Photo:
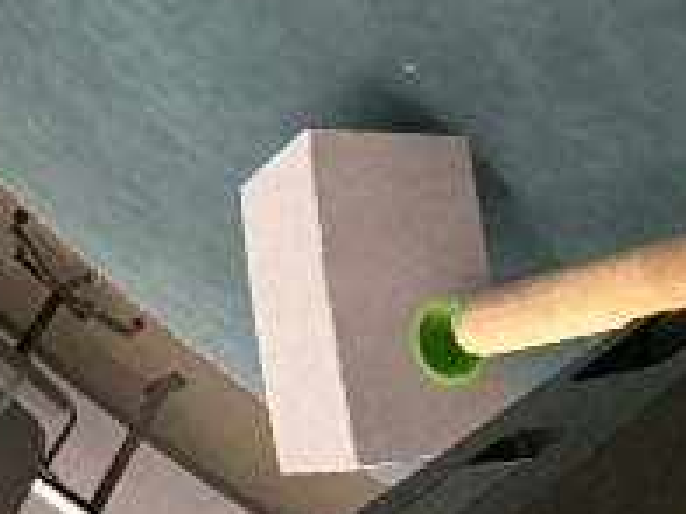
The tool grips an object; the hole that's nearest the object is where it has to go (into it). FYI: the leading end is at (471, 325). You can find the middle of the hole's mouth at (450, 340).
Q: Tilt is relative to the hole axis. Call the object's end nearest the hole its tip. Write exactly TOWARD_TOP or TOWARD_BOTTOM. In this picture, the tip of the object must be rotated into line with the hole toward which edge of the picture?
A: TOWARD_BOTTOM
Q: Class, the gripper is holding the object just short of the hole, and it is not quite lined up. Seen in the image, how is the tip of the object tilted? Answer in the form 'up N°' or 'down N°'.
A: up 3°
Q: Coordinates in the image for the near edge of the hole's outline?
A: (419, 350)
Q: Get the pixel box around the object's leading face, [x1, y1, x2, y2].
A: [449, 298, 493, 353]
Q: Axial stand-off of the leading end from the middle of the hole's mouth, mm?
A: 2.5 mm
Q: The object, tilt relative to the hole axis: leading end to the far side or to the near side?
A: Near side
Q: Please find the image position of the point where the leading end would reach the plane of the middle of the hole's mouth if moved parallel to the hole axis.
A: (466, 327)
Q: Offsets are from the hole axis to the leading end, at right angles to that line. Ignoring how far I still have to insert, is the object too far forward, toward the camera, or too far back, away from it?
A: It's too far back.
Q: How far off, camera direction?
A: 5.8 mm too far from the camera.
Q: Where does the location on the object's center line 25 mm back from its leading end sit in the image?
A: (534, 312)
